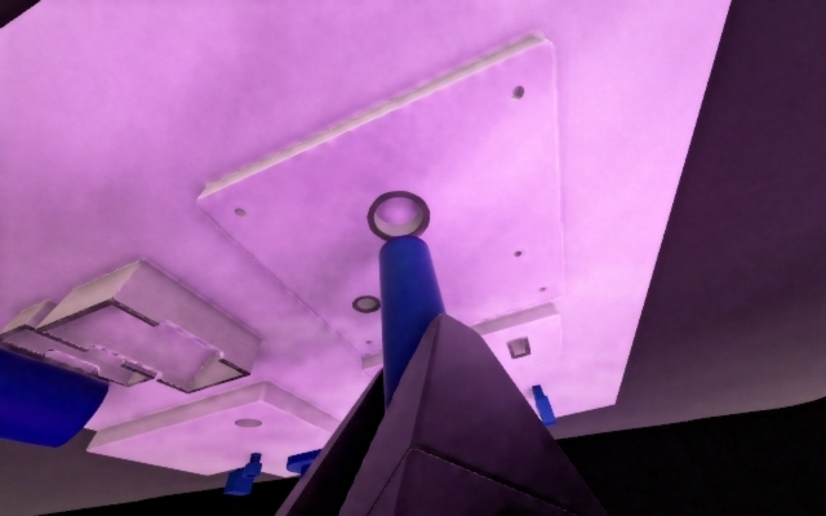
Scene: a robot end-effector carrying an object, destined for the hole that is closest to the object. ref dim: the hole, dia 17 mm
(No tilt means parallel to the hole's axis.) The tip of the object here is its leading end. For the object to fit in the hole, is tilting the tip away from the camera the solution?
No
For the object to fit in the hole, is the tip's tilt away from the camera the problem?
Yes
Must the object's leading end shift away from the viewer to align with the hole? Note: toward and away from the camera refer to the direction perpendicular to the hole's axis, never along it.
No
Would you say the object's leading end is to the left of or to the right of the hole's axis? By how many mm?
Right, 0.6 mm
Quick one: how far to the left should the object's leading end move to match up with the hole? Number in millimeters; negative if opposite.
0.6
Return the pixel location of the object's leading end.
(404, 255)
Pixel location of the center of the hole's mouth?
(398, 218)
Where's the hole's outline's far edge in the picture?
(400, 237)
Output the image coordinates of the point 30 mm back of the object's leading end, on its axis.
(416, 335)
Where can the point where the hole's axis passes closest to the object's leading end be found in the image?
(402, 251)
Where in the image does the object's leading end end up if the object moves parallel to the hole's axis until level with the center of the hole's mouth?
(400, 222)
